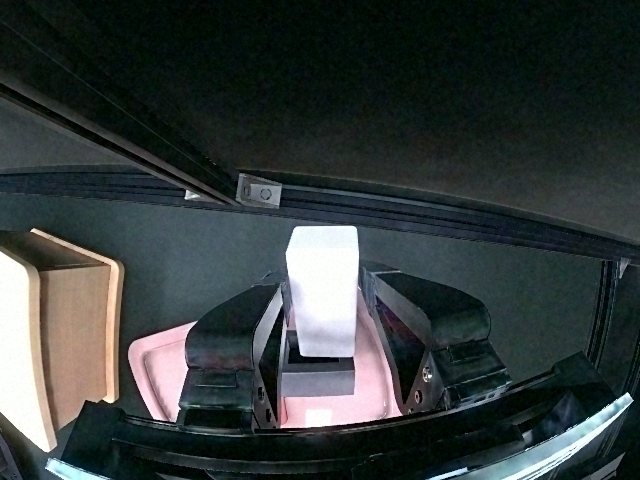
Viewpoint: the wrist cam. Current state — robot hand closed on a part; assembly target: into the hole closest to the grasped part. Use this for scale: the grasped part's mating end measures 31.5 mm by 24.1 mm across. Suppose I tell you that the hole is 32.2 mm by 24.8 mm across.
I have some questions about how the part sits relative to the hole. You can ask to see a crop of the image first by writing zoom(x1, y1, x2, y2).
zoom(220, 150, 470, 400)
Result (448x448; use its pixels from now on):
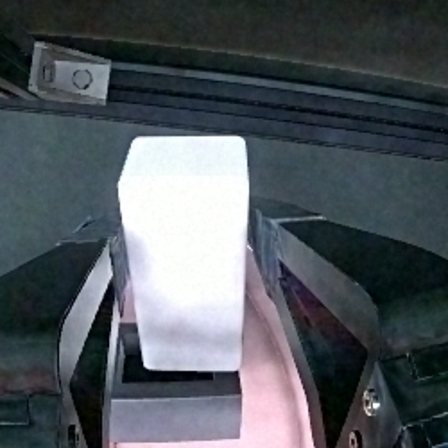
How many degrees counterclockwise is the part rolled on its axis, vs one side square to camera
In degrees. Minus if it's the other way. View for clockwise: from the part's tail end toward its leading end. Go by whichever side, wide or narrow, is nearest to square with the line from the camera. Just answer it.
-5
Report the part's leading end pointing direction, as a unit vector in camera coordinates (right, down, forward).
[0.05, 0.87, 0.49]
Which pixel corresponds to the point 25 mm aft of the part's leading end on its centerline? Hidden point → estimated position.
(191, 292)
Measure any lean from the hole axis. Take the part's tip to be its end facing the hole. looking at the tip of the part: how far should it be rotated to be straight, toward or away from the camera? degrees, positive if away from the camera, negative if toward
-7°
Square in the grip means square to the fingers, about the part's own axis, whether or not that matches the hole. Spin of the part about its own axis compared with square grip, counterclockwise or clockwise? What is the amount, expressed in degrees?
8° clockwise
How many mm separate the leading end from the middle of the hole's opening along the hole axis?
4.5 mm
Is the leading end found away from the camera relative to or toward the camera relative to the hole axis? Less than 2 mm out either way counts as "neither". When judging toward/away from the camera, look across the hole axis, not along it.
neither
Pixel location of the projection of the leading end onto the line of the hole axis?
(165, 346)
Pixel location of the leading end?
(194, 344)
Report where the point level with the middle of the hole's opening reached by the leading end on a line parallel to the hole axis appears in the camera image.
(194, 354)
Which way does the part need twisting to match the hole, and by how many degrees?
Counterclockwise, 5°
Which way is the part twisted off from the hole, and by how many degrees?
Clockwise, 5°
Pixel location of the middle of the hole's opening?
(165, 356)
